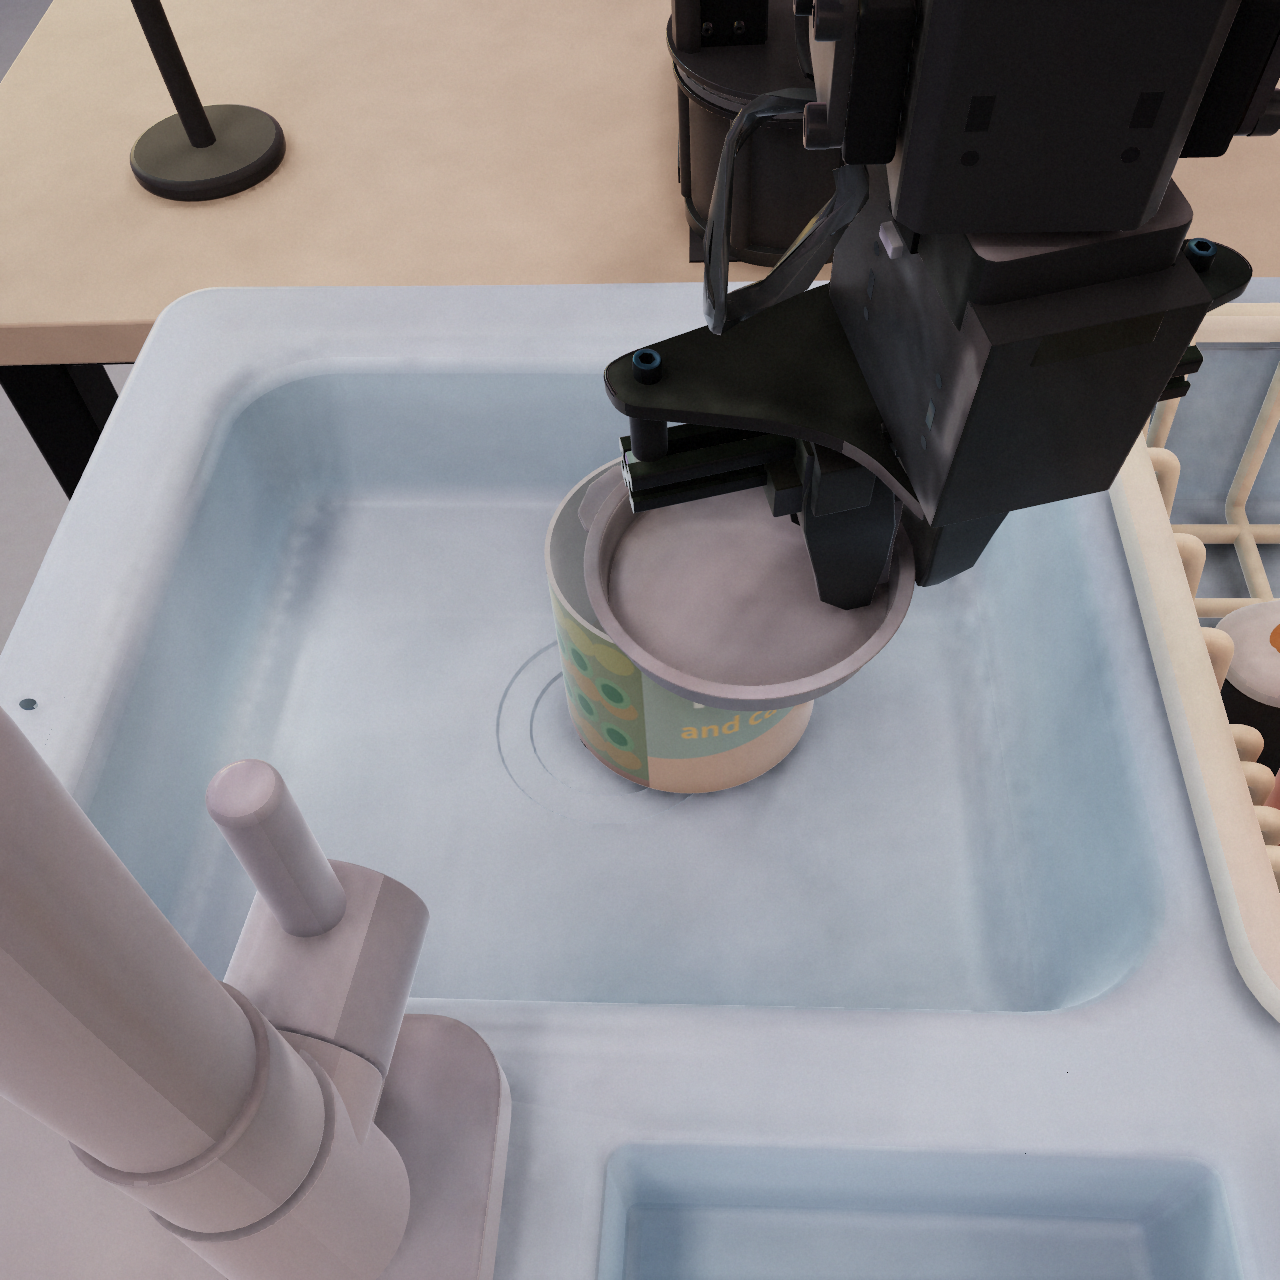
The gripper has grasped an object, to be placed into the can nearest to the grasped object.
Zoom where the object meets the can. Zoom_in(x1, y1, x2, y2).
zoom_in(410, 330, 1090, 1010)
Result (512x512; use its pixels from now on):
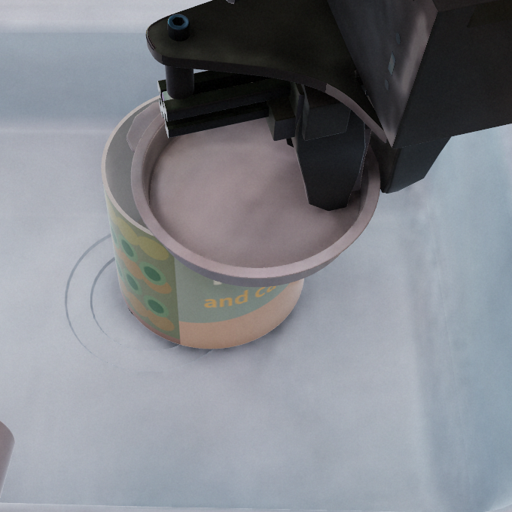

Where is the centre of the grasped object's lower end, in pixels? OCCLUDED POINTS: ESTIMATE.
[253, 194]

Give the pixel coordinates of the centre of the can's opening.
[208, 160]

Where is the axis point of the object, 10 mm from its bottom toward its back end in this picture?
[254, 172]

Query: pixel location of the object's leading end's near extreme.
[254, 287]

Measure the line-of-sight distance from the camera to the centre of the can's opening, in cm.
26.9 cm

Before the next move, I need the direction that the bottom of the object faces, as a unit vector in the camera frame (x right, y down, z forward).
[0.04, 0.55, 0.83]

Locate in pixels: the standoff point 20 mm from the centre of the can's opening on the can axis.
[208, 111]

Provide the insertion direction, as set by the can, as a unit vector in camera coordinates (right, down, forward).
[0.04, 0.61, 0.79]

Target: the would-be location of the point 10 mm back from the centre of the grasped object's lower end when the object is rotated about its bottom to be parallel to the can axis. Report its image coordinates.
[254, 170]

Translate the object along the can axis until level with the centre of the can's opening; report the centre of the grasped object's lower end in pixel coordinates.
[253, 202]

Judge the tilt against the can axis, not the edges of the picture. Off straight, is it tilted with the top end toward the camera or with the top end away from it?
Top toward

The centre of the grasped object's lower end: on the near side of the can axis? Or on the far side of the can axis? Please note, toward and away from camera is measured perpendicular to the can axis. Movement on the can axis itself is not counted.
near side

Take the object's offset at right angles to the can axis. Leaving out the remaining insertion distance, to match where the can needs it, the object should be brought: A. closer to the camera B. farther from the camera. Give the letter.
B

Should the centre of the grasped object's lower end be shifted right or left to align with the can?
left

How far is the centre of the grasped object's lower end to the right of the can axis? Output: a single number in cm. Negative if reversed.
+1.3
